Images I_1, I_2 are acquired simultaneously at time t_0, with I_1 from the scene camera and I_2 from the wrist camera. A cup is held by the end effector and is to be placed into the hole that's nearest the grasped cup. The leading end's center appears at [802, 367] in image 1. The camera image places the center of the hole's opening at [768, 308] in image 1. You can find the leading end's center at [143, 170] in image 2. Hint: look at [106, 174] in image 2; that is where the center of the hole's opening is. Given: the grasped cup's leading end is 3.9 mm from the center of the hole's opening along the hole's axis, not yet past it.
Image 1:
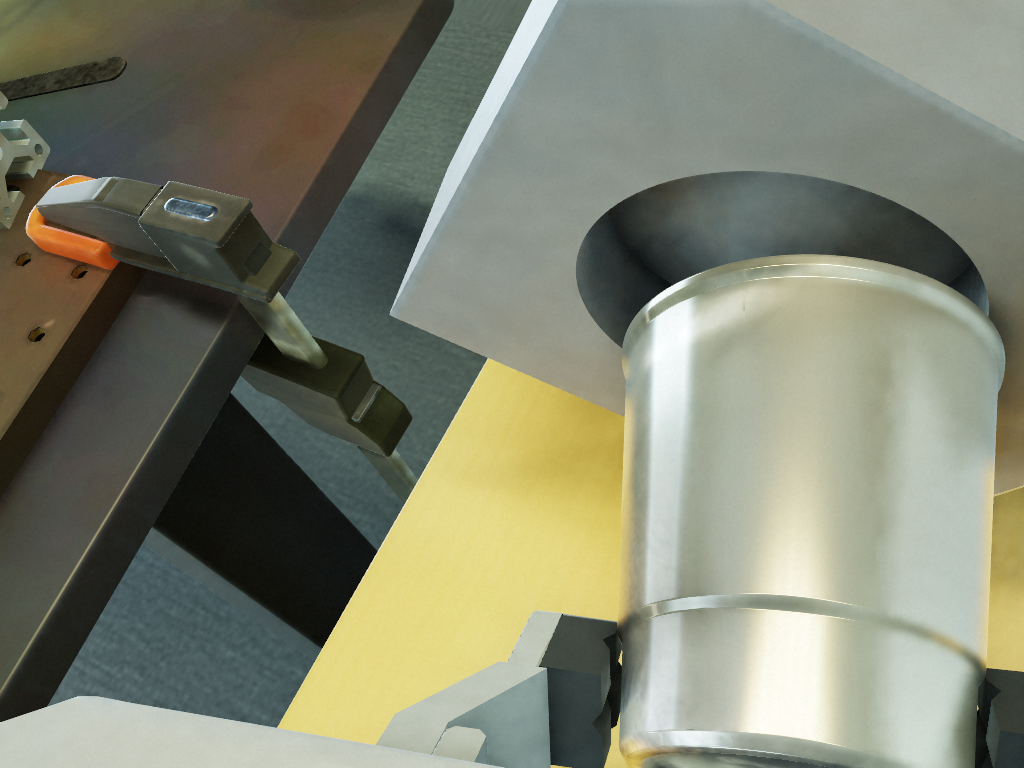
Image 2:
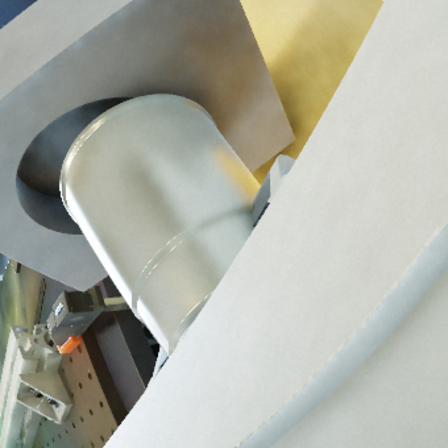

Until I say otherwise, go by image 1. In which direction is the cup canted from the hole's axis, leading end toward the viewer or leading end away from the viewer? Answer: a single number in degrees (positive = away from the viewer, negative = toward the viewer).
2
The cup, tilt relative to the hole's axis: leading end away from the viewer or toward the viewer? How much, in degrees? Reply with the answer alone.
2 degrees away
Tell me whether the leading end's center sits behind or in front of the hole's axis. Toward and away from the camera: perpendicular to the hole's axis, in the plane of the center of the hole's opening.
behind
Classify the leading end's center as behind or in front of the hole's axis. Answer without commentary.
behind
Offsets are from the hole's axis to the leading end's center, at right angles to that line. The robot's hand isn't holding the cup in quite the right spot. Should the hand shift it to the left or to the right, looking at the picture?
It should shift it to the left.
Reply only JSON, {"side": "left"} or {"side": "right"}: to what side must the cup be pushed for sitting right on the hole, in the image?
{"side": "left"}
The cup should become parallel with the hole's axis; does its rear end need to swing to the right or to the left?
left
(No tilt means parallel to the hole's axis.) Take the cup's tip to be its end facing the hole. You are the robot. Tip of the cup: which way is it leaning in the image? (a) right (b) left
b
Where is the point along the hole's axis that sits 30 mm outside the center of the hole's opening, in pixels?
[739, 463]
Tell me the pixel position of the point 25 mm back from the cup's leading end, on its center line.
[797, 494]
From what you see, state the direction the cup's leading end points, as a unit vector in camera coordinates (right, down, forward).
[0.18, -0.85, 0.50]
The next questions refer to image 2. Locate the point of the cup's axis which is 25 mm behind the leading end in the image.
[173, 214]
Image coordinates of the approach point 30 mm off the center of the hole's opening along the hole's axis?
[136, 235]
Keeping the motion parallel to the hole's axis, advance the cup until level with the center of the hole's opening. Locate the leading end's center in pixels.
[139, 163]
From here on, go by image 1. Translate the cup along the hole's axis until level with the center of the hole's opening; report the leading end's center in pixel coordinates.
[805, 348]
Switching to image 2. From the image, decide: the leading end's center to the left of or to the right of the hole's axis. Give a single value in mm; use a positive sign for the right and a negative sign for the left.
13
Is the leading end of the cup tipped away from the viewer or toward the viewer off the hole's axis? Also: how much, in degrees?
5 degrees away
